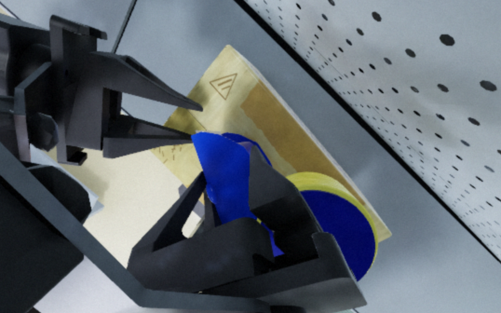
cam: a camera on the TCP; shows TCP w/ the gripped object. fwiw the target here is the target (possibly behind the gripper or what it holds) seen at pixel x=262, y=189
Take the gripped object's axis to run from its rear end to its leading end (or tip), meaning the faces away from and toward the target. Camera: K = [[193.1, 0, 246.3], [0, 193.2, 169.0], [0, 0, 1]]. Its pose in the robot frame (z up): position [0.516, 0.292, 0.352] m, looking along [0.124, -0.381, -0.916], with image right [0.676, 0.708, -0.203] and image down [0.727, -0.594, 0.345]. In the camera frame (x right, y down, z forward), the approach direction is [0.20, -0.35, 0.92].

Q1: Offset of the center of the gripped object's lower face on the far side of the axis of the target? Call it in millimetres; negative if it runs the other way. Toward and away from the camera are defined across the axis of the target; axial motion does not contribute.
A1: 0

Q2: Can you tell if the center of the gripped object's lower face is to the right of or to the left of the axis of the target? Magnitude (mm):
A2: Right, 1 mm

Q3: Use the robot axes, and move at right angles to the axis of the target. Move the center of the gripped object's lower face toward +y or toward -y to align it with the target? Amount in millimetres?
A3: 0 mm

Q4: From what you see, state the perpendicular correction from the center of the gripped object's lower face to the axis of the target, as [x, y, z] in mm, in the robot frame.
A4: [-0.8, -0.4, 0.0]

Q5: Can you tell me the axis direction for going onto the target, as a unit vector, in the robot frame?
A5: [0.00, 0.00, -1.00]

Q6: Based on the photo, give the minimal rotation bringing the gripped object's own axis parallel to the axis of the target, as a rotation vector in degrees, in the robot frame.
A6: [6, 8, 0]

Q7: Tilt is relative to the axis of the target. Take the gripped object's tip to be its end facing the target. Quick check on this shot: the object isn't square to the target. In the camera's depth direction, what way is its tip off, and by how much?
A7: Away from the camera, 9°

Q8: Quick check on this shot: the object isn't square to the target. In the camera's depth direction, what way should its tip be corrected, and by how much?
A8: Toward the camera, 9°

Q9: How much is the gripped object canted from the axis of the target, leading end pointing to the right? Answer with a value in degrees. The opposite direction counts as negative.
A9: 4

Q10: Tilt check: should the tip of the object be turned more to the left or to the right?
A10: left

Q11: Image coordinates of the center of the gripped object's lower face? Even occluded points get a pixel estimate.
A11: (261, 197)

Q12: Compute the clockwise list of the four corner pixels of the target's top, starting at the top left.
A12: (228, 44), (392, 236), (284, 286), (145, 147)

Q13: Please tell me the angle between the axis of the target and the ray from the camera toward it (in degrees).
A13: 27 degrees

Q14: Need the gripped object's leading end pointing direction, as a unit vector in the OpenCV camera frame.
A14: [0.22, -0.18, 0.96]

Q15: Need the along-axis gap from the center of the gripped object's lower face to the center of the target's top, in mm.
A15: 18 mm

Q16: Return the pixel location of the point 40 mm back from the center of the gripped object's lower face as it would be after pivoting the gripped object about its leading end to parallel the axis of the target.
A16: (254, 220)

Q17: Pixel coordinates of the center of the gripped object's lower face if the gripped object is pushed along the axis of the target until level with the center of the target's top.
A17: (263, 190)
